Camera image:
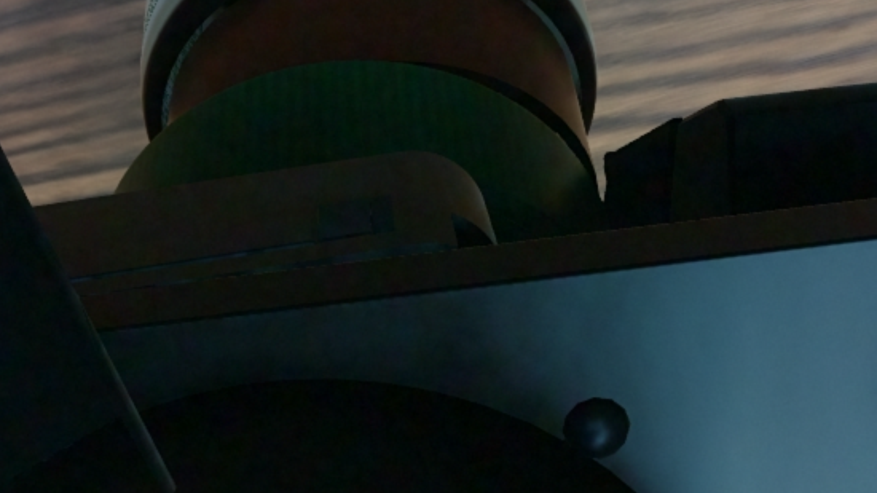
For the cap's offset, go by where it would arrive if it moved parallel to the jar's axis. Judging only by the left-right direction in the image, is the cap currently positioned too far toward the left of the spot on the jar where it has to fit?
Yes

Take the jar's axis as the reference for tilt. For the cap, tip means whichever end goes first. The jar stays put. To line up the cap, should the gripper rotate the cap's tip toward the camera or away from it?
Rotate the tip 11.8° toward the camera.

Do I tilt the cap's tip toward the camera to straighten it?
Yes.
